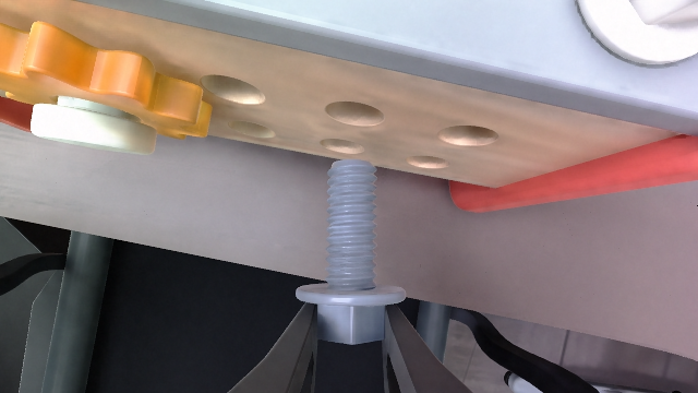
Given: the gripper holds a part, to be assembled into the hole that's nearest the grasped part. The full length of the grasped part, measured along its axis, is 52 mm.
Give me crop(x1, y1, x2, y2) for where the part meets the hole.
crop(190, 73, 510, 393)
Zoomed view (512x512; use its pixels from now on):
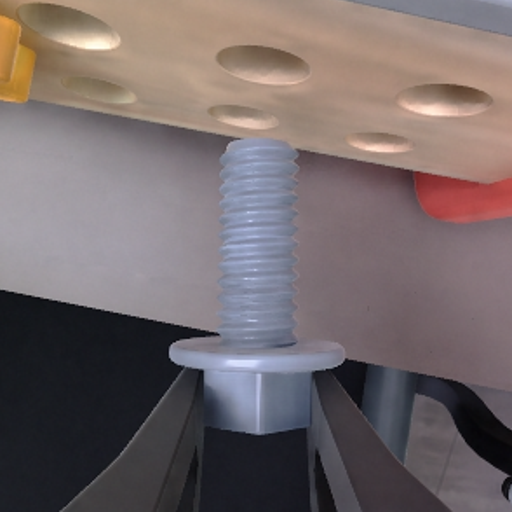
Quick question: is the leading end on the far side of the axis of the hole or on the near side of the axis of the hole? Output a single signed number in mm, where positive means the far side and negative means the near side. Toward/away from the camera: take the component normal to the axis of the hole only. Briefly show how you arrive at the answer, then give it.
Leading end at (261, 146), hole at (263, 66)
Gap along the axis ≈ 11.9 mm
Pushed straight in, it lands at (270, 90)
Its miss has a component of 22.4 px to the far side
Scale that way ≈ 1.9 px/mm
Offset = 22.4 / 1.9 = 11.8 mm
Final answer: 11.8
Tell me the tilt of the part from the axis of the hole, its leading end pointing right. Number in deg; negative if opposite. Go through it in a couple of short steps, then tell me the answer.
Leading end at (261, 146)
50 mm back along its center line: (258, 407)
If it were straight, that would be at (221, 403)
The difference has a component of 37.5 px right
At about 5.34 px/mm, that's 37.5 / 5.34 = 7.0 mm
Its rear end leans asin(7.0 / 50) = 8° that way, so its leading end points left
Final answer: -8
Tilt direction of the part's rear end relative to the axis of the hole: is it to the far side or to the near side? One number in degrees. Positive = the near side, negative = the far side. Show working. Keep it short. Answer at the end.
If it were straight, the part would be seen about 76° from end-on
It's seen about 76° from end-on
Its rear end leans 76 - 76 = 0°
Final answer: 0
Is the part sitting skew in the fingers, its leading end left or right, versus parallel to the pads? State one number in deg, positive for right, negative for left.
0
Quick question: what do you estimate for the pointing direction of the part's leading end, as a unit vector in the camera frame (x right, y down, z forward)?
[0.01, -0.99, 0.16]
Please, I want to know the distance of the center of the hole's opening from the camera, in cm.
10.2 cm
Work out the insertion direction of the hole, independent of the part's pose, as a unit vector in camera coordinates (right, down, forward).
[0.15, -0.98, 0.15]
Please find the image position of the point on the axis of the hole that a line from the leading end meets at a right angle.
(253, 128)
